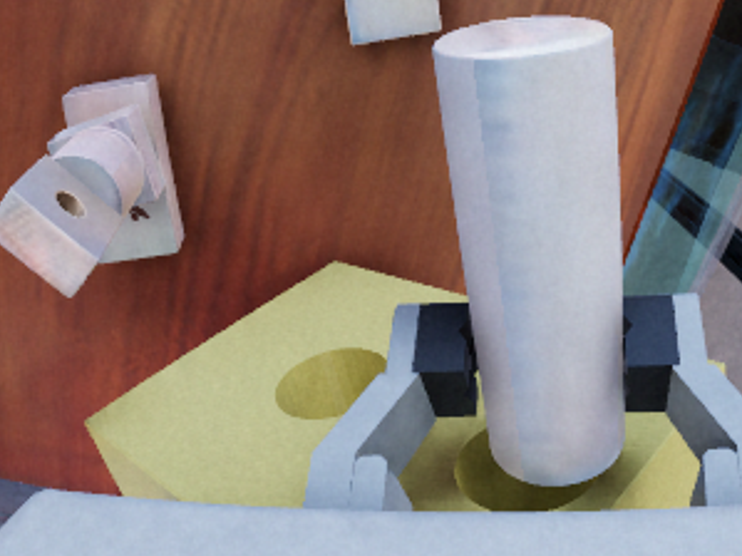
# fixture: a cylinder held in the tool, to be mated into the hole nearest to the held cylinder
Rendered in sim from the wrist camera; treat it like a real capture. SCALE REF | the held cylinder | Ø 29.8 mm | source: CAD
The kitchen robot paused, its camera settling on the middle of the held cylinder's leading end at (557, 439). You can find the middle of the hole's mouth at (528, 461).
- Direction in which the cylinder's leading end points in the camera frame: [0.10, 0.85, 0.52]
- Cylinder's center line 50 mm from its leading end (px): (540, 238)
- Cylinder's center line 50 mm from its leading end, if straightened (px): (531, 234)
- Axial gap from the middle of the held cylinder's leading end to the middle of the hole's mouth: 6 mm
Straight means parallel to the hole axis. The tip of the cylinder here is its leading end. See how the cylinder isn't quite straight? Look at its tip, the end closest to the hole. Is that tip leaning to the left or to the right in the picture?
Left
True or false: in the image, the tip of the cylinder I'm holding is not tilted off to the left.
False
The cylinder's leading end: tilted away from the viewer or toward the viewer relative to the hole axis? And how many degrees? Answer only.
Away, 2°
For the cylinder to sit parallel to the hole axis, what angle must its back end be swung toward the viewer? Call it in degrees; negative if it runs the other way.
-2
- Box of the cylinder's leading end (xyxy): [490, 396, 624, 487]
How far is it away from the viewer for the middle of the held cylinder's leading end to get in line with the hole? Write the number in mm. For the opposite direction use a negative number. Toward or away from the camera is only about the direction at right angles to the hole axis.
1
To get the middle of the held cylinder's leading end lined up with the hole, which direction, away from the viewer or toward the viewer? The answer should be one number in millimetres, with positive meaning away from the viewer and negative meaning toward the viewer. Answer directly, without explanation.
1
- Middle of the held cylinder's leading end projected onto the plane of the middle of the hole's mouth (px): (559, 460)
